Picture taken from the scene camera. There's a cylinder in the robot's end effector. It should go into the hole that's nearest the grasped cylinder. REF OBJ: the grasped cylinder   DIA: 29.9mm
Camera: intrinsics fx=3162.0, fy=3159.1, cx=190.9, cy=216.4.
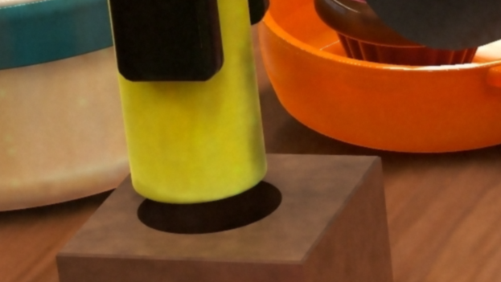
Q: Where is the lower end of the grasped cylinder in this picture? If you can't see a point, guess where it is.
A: (200, 178)
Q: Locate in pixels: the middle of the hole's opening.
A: (209, 204)
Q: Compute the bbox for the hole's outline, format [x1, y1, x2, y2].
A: [137, 176, 282, 234]
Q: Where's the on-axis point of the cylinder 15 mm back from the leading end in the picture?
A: (192, 114)
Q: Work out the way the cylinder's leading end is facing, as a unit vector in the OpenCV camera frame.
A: [0.12, 0.92, 0.39]
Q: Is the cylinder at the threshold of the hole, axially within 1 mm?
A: no
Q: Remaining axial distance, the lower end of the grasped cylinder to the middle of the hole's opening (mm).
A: 4.6 mm
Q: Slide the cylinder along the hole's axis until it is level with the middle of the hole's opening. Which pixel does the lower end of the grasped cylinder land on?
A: (202, 197)
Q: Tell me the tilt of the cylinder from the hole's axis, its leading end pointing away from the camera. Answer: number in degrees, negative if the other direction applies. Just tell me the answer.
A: 0.2
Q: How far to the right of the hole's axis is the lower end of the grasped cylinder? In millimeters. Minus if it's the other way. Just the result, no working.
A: -1.3
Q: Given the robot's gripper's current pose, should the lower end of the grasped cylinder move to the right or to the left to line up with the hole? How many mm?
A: 1.3 mm right
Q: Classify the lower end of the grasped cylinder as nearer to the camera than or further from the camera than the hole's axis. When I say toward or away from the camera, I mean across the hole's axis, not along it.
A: further
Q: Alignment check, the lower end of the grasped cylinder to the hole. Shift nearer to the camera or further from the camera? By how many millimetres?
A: 5.0 mm nearer
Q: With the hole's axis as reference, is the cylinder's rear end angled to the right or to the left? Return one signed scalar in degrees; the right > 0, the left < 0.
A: 0.0
